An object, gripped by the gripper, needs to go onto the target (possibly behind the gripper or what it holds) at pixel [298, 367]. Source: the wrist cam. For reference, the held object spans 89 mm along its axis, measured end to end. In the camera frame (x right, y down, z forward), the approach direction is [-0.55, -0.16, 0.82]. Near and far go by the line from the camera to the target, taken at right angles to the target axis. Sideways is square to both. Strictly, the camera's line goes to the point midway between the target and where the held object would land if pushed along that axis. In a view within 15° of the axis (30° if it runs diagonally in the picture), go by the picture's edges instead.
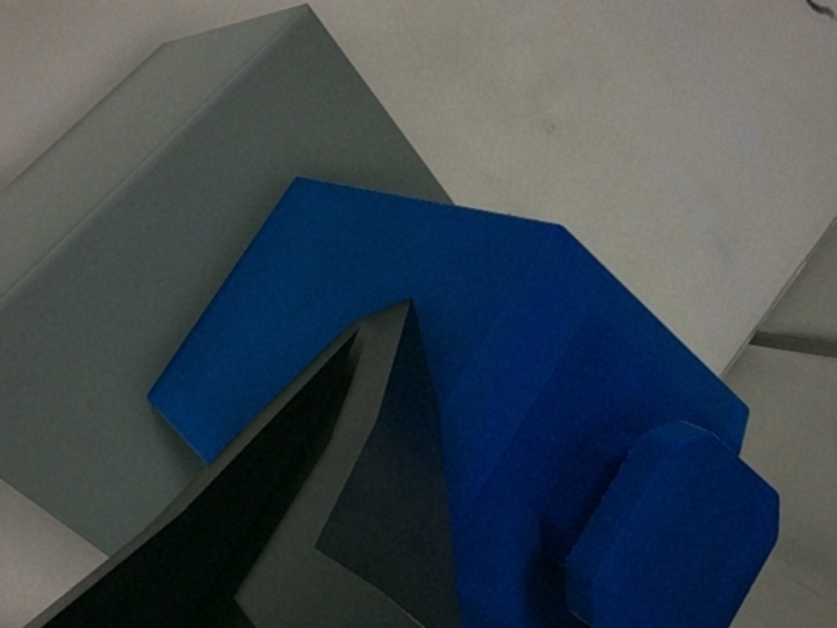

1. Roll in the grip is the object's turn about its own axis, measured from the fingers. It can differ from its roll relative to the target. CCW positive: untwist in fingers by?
-9.5°
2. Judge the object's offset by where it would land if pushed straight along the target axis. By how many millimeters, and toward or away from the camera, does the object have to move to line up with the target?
1.1 mm toward the camera.
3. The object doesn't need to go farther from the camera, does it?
No, it doesn't.
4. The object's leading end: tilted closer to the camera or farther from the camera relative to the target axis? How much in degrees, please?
Farther, 0.6°
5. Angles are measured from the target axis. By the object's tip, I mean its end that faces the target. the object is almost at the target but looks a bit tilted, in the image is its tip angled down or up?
its tip is angled up.
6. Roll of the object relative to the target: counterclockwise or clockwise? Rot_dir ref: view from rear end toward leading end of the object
Counterclockwise
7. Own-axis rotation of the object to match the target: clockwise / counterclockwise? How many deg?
Clockwise, 11.1°
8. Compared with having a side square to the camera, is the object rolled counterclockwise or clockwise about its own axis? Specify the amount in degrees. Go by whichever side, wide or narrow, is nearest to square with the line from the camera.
Clockwise, 4.2°
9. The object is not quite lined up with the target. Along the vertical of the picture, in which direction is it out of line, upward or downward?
Upward
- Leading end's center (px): (318, 348)
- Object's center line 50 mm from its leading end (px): (474, 436)
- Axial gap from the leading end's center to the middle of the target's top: 1.8 mm
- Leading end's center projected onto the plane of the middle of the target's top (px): (313, 347)
